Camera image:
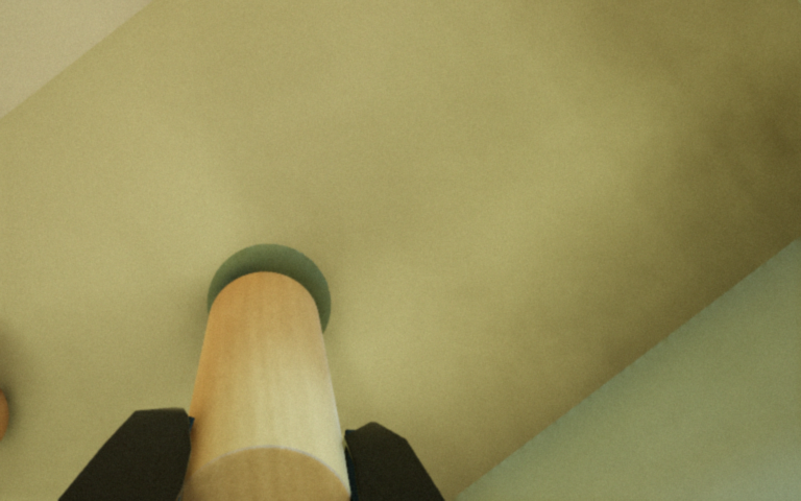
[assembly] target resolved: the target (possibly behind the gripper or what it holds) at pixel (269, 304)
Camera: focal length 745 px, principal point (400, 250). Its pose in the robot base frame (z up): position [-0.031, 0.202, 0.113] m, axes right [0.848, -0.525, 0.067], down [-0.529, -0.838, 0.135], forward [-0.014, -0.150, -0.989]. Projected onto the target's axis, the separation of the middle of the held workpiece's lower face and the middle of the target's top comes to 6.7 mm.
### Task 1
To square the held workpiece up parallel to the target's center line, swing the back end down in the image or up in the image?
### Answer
up
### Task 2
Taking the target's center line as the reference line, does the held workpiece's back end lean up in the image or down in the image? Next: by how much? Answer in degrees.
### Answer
8° down
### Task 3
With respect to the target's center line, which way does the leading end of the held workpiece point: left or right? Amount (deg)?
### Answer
6° left
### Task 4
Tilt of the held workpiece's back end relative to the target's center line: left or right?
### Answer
right
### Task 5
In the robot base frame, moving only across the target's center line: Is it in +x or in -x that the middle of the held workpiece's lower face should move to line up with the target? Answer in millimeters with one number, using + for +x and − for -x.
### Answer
2.4
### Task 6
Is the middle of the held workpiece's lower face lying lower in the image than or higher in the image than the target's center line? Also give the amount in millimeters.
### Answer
3.6 mm lower
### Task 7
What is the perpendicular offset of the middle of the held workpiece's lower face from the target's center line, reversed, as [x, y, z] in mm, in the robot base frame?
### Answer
[2.4, 2.7, 0.0]
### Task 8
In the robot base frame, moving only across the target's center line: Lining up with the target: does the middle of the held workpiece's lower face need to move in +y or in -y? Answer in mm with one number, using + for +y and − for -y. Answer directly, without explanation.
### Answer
2.7
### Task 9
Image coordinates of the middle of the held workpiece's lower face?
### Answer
(264, 323)
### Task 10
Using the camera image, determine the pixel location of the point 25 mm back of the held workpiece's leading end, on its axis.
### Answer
(264, 361)
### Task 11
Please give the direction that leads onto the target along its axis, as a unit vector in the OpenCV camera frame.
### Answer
[-0.07, -0.13, 0.99]
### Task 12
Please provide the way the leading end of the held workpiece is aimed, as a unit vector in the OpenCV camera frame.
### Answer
[-0.17, -0.27, 0.95]
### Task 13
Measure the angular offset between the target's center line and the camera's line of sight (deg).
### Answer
13
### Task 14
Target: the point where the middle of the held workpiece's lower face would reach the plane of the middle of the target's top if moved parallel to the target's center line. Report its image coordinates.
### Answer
(267, 317)
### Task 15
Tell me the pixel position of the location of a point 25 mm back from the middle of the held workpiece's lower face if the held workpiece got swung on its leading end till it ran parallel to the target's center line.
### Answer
(252, 347)
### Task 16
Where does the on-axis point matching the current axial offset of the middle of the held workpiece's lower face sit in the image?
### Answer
(266, 310)
